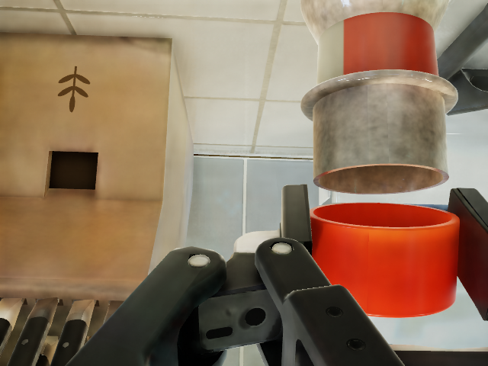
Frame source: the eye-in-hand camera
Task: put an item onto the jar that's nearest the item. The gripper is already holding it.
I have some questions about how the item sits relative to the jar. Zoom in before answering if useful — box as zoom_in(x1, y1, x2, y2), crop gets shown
zoom_in(240, 120, 480, 360)
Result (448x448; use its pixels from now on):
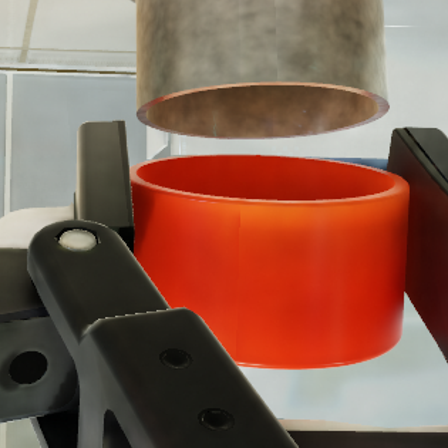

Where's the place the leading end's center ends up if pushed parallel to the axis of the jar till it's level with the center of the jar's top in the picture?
(260, 118)

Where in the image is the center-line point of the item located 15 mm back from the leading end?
(259, 270)

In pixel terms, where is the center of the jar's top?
(259, 114)

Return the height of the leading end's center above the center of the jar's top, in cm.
0.90

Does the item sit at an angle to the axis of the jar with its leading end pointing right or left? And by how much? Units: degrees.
3.4° right

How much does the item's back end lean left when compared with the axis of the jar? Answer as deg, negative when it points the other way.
3.4

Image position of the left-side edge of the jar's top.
(135, 117)

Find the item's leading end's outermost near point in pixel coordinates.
(259, 202)

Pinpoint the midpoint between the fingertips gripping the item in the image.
(248, 171)

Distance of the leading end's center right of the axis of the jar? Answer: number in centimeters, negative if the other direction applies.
0.01

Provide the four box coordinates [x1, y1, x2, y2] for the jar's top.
[136, 81, 389, 139]

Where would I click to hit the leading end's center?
(261, 175)

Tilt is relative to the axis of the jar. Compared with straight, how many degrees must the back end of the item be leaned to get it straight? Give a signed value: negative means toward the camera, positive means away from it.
-20.0°

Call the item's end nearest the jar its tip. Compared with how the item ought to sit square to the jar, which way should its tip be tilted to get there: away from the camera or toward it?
Away from the camera
